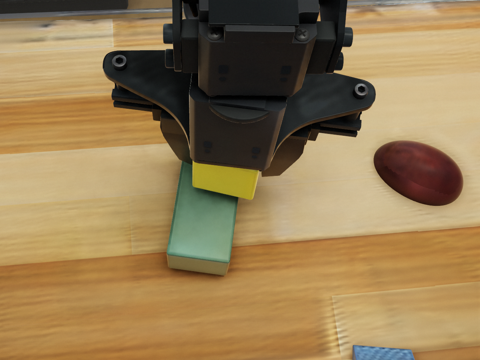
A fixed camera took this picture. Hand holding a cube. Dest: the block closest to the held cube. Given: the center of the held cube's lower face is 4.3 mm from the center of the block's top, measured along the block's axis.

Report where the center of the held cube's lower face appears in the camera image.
(229, 167)
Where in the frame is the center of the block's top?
(207, 196)
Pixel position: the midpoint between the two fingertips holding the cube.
(231, 146)
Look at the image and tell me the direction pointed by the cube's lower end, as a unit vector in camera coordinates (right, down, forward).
[-0.07, 0.47, 0.88]
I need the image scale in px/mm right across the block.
2.1
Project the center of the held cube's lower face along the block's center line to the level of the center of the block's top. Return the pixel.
(228, 170)
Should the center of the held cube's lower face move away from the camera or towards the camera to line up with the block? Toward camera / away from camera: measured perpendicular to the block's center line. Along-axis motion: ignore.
Towards
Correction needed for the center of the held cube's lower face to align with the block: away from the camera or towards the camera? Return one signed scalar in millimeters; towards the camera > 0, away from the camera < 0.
14.2
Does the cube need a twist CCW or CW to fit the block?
It needs a 5.8° twist CCW.
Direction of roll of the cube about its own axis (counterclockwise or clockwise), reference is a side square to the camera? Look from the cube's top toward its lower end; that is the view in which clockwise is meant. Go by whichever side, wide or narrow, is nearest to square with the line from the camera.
Clockwise
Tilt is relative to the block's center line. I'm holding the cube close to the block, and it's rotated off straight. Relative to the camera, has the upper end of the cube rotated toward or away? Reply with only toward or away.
away
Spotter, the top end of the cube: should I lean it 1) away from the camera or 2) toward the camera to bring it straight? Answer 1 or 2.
2
